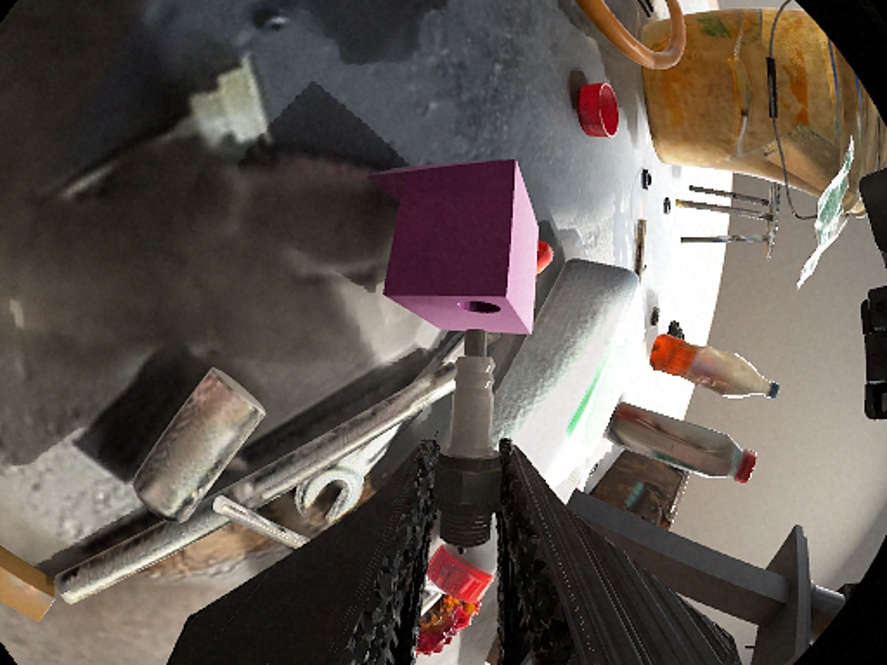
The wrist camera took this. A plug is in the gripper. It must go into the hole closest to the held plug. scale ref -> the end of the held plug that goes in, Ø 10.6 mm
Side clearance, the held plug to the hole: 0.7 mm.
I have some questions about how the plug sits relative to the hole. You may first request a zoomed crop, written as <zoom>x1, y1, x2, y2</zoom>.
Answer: <zoom>380, 230, 600, 450</zoom>
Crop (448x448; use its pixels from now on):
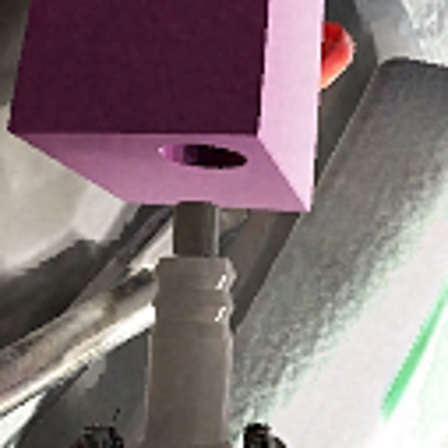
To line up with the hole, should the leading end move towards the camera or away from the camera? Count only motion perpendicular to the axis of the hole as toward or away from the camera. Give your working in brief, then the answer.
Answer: Leading end at (196, 203), hole at (203, 156)
Gap along the axis ≈ 7.4 mm
Pushed straight in, it lands at (203, 147)
Its miss has a component of 9.2 px towards the camera
Scale that way ≈ 2.0 px/mm
Offset = 9.2 / 2.0 = 4.6 mm
Answer: away
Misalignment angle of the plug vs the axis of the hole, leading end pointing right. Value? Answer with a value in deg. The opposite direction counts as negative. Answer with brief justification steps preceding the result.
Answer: Leading end at (196, 203)
30 mm back along its center line: (185, 436)
If it were straight, that would be at (167, 438)
The difference has a component of 17.9 px right
At about 7.94 px/mm, that's 17.9 / 7.94 = 2.3 mm
Its back end leans asin(2.3 / 30) = 4° that way, so its leading end points left
Answer: -4
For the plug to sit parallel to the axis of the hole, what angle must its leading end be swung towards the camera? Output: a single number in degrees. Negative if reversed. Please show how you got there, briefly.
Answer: If it were straight, the plug would be seen about 78° from end-on
It's seen about 84° from end-on
Its back end leans 84 - 78 = 6° away from the camera, so its leading end points towards the camera
Answer: -6
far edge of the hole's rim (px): (202, 167)
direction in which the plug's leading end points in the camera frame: [0.05, -0.99, 0.10]
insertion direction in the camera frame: [0.13, -0.97, 0.18]
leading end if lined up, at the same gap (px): (197, 210)
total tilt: 7 degrees
